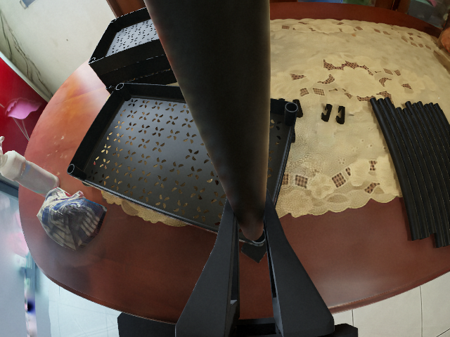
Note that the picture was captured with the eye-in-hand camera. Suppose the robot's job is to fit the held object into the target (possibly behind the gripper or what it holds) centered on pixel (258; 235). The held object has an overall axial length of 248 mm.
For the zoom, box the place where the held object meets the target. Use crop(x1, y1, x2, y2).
crop(210, 190, 310, 290)
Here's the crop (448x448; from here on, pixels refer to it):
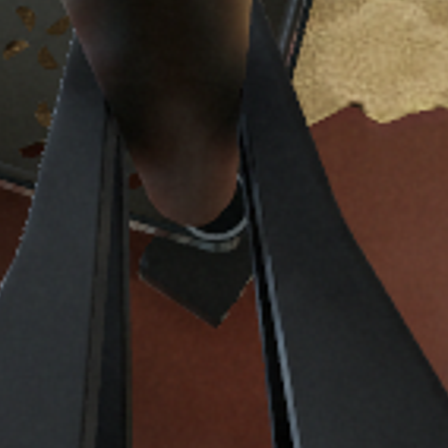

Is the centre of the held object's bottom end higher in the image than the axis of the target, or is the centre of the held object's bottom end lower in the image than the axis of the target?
lower

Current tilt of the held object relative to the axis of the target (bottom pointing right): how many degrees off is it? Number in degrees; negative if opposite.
-1

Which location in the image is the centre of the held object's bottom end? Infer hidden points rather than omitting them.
(193,193)

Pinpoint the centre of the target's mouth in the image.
(215,202)

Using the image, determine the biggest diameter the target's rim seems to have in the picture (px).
61

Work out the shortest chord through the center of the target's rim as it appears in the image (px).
59

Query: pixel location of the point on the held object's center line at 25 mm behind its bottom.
(189,172)

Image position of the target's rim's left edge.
(185,204)

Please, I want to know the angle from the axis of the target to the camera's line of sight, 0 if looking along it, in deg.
8

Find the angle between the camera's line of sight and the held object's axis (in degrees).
9

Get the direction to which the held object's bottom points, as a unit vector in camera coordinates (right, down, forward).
[0.14, 0.42, 0.89]

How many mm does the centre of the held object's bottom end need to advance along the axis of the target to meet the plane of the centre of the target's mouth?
Can't tell exactly from nearly end-on: about 13 to 38 mm. A side view would settle it.

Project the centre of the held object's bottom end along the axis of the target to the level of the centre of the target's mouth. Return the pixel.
(198,212)
